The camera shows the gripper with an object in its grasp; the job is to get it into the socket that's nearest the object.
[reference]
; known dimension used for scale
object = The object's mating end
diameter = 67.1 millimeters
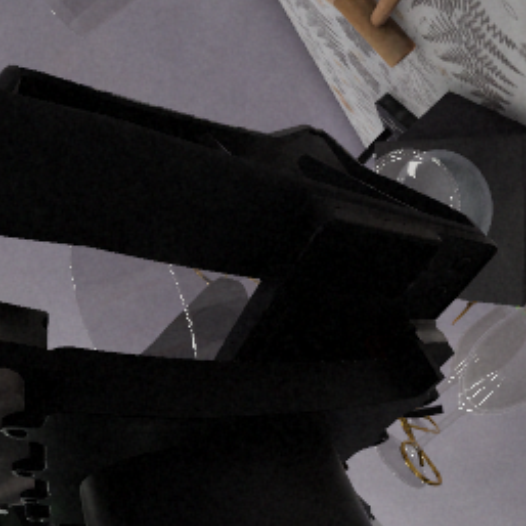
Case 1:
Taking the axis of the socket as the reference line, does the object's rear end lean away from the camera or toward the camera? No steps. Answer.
Toward
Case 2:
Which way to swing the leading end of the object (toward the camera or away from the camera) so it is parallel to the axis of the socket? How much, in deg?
9° toward
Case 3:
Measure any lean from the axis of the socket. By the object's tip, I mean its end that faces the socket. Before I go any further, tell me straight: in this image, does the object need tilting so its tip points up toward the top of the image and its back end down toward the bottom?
No
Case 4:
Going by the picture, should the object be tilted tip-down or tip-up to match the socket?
tip-down
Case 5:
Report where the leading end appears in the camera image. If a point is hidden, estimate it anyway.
[408, 202]
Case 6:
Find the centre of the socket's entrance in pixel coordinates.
[438, 206]
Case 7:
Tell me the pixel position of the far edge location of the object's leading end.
[363, 213]
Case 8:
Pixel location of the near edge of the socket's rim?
[482, 197]
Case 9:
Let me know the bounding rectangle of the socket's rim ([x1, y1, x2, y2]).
[398, 158, 484, 254]
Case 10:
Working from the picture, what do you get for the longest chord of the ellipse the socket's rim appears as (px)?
97
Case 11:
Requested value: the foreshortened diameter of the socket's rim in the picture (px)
85
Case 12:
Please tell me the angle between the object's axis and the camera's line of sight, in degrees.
24
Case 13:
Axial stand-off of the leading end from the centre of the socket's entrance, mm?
Hard to tell at this size: about 33 to 65 mm. A closer look would help.
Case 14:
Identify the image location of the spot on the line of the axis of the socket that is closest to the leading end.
[407, 214]
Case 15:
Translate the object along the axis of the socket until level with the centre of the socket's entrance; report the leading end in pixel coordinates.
[439, 196]
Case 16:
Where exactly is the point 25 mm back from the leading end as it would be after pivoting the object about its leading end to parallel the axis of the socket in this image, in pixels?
[386, 207]
